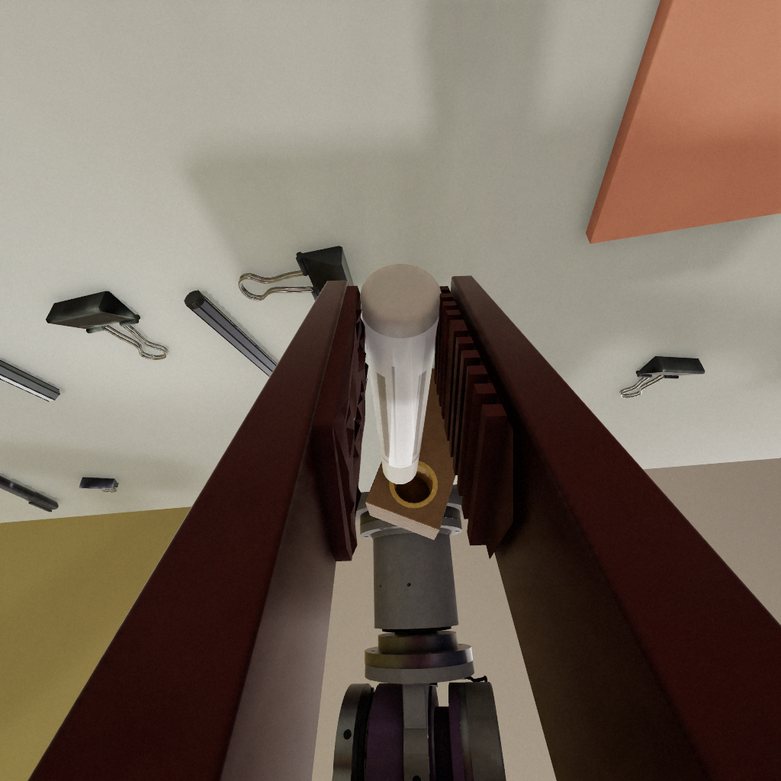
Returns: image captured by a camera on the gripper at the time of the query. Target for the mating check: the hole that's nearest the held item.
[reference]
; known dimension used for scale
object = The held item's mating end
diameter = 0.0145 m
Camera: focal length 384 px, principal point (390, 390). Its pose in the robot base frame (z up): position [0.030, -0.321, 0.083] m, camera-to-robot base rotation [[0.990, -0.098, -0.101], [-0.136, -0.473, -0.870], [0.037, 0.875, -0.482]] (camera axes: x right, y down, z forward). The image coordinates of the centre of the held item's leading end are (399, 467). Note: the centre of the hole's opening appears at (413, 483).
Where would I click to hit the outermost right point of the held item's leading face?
(417, 468)

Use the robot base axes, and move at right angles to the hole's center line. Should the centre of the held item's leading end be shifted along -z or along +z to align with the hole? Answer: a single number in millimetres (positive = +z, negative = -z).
0.8

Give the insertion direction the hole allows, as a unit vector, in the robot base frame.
[-0.11, -0.99, 0.00]

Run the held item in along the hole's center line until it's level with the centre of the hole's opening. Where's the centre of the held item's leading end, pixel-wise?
(400, 482)

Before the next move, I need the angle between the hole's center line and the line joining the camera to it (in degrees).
15 degrees

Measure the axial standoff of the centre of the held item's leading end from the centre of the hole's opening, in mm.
22.9 mm

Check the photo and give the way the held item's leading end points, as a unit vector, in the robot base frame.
[-0.12, -0.99, -0.01]

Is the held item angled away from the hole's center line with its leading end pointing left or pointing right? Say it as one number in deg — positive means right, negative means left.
0

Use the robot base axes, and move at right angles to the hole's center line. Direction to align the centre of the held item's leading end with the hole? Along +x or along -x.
+x

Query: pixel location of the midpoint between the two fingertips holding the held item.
(400, 334)

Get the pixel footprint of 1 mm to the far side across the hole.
2.1

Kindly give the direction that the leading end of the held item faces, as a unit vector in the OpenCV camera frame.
[0.02, 0.47, 0.88]

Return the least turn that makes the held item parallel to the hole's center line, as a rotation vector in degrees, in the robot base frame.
[-1, 0, 0]

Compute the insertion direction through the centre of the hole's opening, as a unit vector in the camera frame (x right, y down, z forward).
[0.02, 0.48, 0.88]

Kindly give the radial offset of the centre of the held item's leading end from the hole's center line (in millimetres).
6.3 mm
